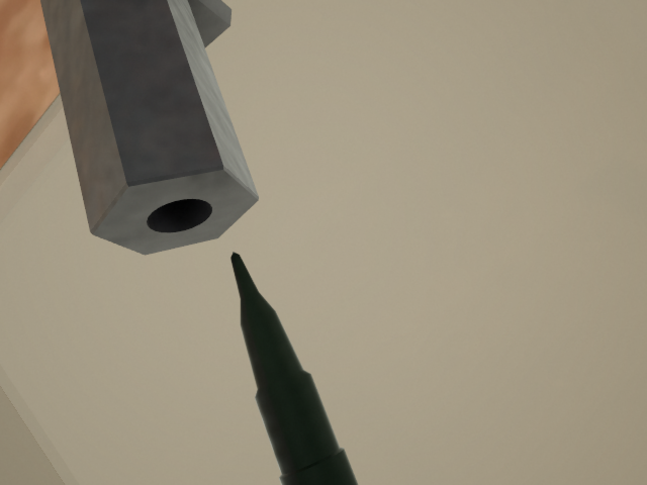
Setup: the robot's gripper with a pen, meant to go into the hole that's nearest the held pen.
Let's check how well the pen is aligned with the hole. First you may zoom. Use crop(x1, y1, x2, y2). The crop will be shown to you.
crop(20, 140, 350, 470)
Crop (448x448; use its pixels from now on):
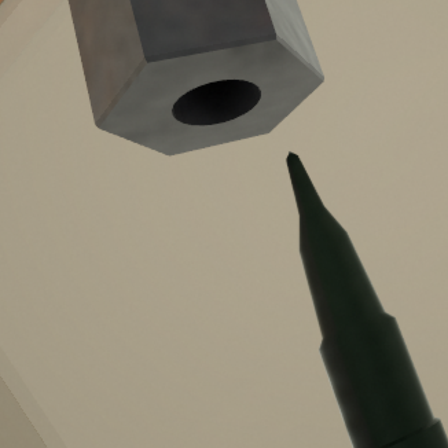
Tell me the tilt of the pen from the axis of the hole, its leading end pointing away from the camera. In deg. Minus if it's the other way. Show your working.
If it were straight, the pen would be seen about 67° from end-on
It's seen about 71° from end-on
Its tail end leans 71 - 67 = 4° further from the camera, so its leading end points nearer to the camera
So: -4
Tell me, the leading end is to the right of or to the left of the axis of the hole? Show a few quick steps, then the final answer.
Leading end at (289, 150), hole at (217, 103)
Gap along the axis ≈ 6.6 mm
Pushed straight in, it lands at (274, 104)
Its miss has a component of 53.9 px to the right
Scale that way ≈ 8.51 px/mm
Offset = 53.9 / 8.51 = 6.3 mm
So: right
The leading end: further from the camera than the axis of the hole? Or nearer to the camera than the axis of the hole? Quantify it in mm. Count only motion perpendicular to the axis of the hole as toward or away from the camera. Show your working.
Leading end at (289, 150), hole at (217, 103)
Gap along the axis ≈ 6.6 mm
Pushed straight in, it lands at (274, 104)
Its miss has a component of 16.2 px further from the camera
Scale that way ≈ 3.84 px/mm
Offset = 16.2 / 3.84 = 4.2 mm
So: 4.2 mm further
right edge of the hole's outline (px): (261, 91)
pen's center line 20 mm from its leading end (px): (348, 308)
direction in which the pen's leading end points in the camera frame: [-0.38, -0.88, 0.28]
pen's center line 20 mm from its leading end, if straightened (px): (341, 309)
